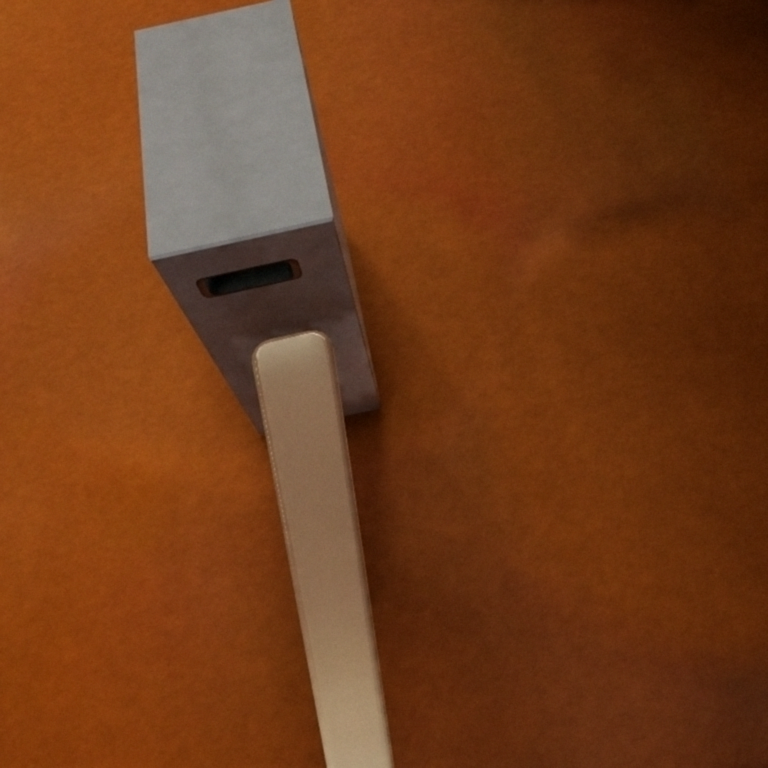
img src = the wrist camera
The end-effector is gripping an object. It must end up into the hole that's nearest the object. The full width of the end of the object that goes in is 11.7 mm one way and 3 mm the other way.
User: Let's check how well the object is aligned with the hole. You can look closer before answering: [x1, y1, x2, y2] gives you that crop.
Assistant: [50, 180, 510, 640]
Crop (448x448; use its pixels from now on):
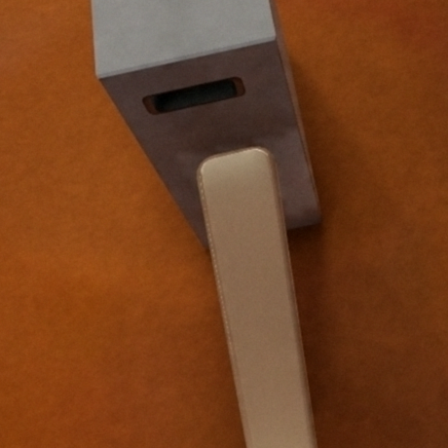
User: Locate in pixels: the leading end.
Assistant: (234, 154)
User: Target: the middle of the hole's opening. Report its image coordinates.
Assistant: (194, 96)
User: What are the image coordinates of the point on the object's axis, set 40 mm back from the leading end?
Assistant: (277, 417)
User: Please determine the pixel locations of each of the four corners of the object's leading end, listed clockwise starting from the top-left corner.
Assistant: (196, 156), (267, 141), (270, 152), (201, 167)
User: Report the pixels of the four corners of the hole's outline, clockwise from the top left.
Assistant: (148, 97), (233, 78), (238, 95), (157, 113)
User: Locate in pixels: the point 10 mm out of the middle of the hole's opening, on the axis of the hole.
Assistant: (201, 150)
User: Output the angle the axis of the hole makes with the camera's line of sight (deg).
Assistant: 54 degrees
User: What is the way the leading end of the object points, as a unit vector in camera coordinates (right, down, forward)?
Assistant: [-0.19, -0.84, 0.50]
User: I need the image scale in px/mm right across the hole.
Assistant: 6.5
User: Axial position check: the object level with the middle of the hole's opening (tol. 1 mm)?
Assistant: no
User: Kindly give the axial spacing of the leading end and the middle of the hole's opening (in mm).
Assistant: 11.4 mm
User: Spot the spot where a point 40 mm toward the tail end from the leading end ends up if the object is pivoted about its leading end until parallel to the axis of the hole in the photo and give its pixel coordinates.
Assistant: (275, 421)
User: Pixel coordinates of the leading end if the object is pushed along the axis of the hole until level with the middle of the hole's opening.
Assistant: (224, 93)
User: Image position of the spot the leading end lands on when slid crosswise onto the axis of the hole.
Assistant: (202, 158)
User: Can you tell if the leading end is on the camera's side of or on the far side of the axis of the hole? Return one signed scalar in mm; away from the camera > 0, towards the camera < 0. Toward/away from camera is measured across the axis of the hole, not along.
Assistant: +0.2
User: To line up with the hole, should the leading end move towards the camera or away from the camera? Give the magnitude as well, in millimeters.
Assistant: towards, 0.2 mm
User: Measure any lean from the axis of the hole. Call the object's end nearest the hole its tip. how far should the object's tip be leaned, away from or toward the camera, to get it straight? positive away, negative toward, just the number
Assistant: -3°
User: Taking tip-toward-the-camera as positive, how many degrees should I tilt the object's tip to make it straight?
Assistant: 3 degrees
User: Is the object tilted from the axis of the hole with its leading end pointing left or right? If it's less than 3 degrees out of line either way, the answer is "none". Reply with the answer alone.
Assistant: none
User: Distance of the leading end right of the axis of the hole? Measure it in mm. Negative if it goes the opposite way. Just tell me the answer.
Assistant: +4.7
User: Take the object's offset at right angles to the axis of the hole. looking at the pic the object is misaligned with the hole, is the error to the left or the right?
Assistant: to the right
